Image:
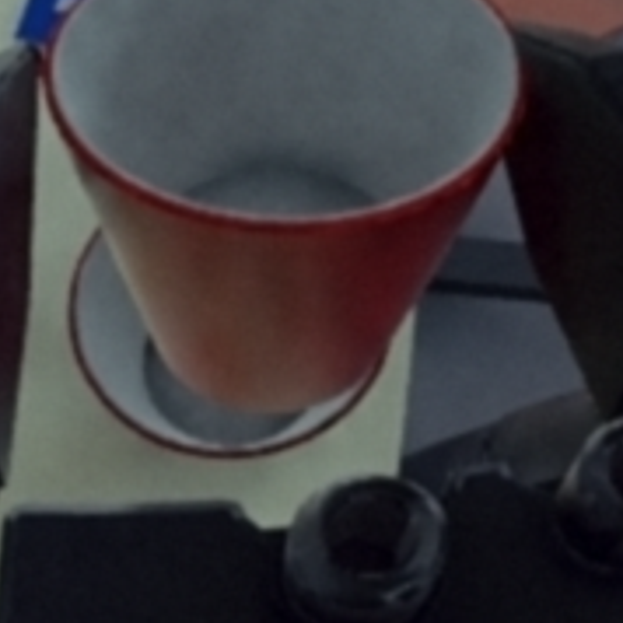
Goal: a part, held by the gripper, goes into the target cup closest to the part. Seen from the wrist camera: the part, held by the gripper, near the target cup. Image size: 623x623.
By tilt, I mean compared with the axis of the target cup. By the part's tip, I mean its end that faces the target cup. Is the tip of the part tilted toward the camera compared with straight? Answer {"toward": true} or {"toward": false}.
{"toward": true}

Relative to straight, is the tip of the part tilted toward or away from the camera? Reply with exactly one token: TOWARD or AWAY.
TOWARD

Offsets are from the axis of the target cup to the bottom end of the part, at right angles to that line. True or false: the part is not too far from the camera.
True

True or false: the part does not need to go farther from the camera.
False

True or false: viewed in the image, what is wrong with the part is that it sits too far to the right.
True

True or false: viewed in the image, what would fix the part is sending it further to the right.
False
